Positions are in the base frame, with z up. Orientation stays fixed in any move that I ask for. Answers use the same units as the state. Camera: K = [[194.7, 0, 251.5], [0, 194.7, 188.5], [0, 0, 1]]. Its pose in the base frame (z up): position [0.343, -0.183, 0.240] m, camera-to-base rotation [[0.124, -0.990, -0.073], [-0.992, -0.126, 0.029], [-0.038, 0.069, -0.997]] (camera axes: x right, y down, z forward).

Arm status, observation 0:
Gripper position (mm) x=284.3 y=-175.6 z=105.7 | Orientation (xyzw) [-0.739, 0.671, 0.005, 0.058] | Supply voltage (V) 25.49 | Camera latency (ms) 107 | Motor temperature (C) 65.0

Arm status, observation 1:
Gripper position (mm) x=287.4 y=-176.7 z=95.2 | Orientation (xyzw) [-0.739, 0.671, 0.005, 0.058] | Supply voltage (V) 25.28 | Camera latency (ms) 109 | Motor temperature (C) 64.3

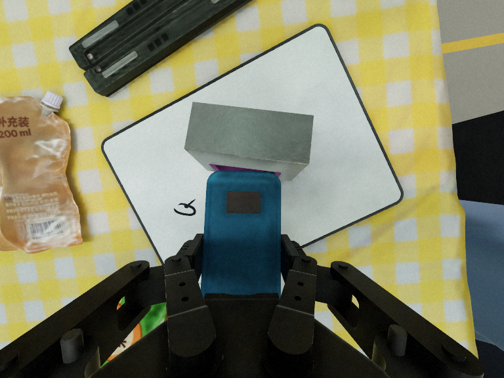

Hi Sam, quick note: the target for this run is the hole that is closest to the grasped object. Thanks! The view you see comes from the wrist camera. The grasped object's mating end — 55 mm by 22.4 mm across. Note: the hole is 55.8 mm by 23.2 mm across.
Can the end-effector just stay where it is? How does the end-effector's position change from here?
x=0.0 y=0.0 z=0.0

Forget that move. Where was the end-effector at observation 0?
x=284.3 y=-175.6 z=105.7
